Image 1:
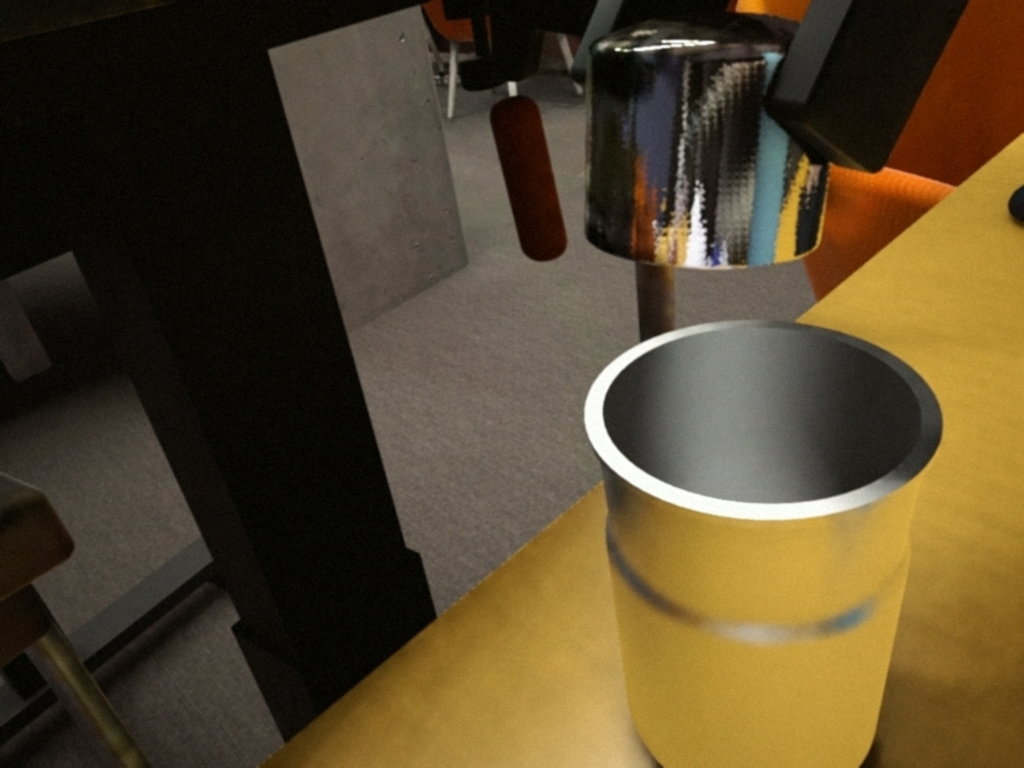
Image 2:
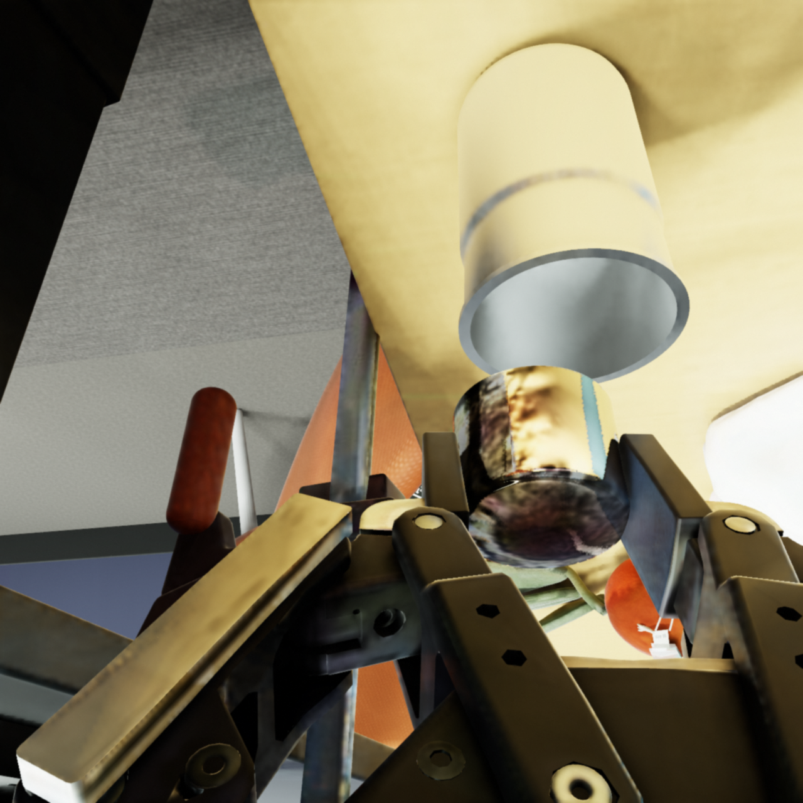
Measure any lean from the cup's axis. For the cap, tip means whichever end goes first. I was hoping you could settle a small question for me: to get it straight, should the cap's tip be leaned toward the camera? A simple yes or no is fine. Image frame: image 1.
No
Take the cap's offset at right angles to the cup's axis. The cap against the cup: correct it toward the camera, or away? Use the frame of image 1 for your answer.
toward the camera
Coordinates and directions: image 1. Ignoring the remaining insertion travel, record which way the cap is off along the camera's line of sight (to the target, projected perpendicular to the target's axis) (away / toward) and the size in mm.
Away, 8.4 mm
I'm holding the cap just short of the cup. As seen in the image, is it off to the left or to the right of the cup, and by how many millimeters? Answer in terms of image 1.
To the left, 8.9 mm
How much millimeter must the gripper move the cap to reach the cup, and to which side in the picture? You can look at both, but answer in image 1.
8.9 mm to the right
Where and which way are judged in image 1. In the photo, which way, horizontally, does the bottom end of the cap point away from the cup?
Left
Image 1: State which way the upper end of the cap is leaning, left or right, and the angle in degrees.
Right, 5 degrees
